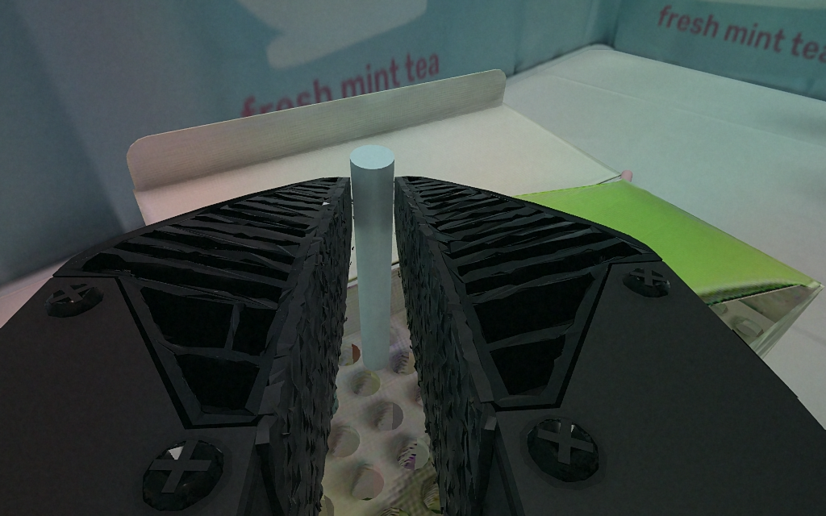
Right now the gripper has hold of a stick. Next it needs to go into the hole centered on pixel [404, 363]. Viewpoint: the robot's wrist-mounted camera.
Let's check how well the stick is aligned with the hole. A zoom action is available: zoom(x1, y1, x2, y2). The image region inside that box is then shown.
zoom(300, 280, 430, 410)
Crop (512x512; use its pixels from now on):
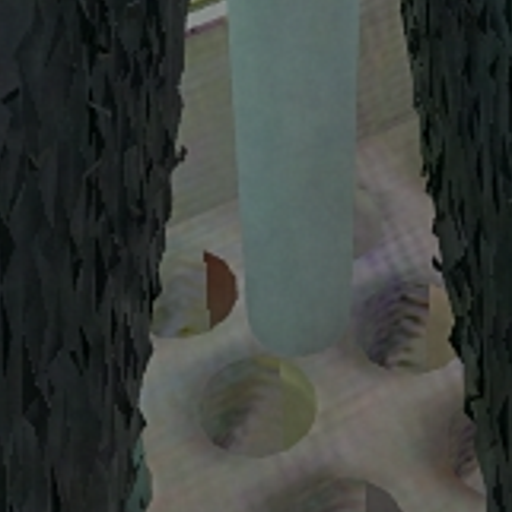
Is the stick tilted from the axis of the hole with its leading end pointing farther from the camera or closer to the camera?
farther
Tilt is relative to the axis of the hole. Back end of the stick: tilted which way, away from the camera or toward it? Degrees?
Toward the camera, 5°
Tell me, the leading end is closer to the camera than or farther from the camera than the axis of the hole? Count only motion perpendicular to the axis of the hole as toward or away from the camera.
closer
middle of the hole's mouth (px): [411, 327]
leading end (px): [299, 315]
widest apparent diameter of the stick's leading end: 103 px
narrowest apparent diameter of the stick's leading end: 87 px
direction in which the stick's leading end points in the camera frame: [-0.05, 0.71, 0.70]
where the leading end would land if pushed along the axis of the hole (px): [299, 334]
